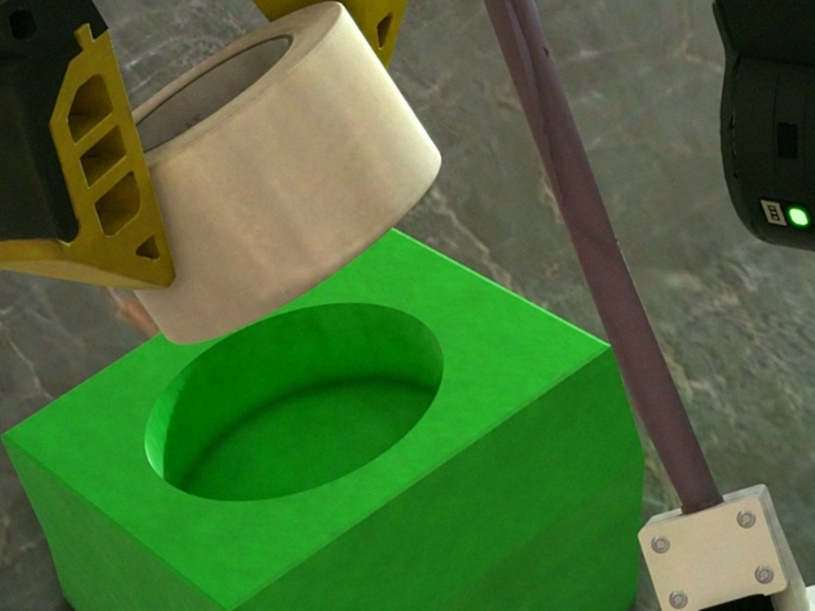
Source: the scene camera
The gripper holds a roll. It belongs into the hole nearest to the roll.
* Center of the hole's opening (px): (293,398)
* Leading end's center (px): (302,245)
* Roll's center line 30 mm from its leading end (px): (220,123)
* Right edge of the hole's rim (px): (439,342)
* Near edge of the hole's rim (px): (324,484)
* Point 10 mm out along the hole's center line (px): (279,361)
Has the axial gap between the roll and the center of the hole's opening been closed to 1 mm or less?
No
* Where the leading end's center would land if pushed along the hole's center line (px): (366,417)
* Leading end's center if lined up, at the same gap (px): (228,228)
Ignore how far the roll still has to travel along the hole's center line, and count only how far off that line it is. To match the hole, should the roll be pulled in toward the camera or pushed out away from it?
Pushed out
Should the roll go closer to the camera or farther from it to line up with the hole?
Farther
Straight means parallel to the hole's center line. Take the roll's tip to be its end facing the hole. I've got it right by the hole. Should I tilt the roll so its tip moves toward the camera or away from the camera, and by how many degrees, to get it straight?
Tip away from the camera, 17°
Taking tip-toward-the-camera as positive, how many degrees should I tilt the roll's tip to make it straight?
-17 degrees
